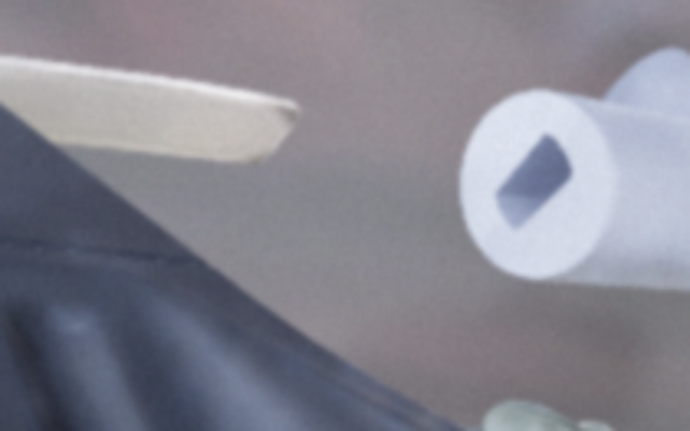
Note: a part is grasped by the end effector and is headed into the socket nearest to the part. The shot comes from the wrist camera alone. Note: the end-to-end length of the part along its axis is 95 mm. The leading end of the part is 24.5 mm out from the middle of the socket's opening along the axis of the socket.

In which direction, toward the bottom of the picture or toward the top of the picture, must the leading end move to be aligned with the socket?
down
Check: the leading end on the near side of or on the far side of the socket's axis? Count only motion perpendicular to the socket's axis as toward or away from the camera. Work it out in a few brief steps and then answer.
Leading end at [288, 131], socket at [532, 183]
Gap along the axis ≈ 24.5 mm
Pushed straight in, it lands at [473, 158]
Its miss has a component of 61.6 px to the far side
Scale that way ≈ 8.74 px/mm
Offset = 61.6 / 8.74 = 7.0 mm
=> far side
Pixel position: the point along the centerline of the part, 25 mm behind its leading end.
[45, 104]
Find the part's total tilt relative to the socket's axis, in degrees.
1°
